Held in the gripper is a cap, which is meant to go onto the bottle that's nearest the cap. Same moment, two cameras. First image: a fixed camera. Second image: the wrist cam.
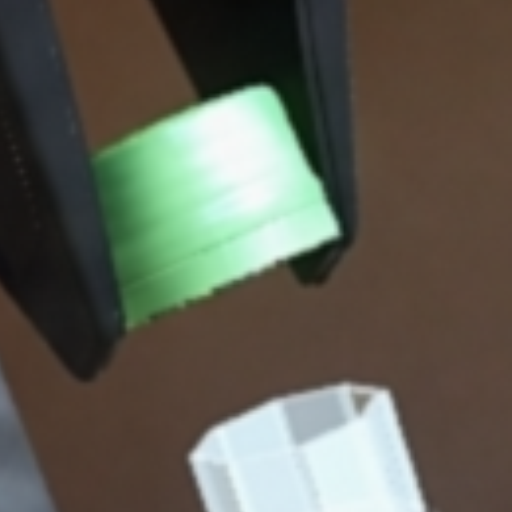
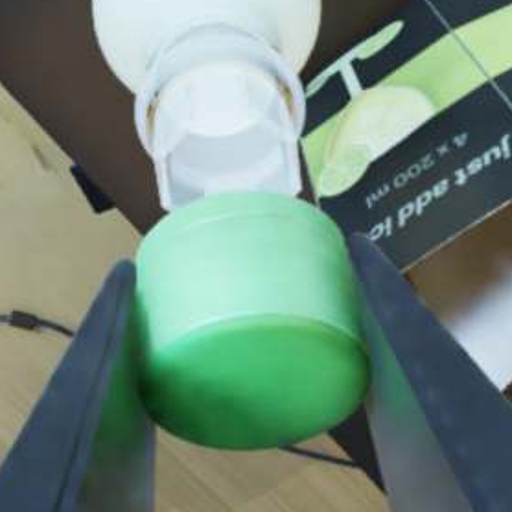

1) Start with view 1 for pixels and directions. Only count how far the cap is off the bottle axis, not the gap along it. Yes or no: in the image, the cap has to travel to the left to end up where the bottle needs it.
No

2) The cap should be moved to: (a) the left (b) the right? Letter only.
b

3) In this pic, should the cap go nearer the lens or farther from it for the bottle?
Nearer

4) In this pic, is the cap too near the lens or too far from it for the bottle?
Too far

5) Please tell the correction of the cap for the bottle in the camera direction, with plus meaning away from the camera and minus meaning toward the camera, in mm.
-4.1 mm

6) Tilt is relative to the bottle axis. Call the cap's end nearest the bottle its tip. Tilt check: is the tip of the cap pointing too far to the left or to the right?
right

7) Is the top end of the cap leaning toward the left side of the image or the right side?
Left side

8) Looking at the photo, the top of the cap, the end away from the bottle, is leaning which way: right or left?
left

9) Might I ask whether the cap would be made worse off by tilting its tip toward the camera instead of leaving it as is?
Yes

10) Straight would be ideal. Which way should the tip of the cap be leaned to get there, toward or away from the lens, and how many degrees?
Away from the lens, 12°
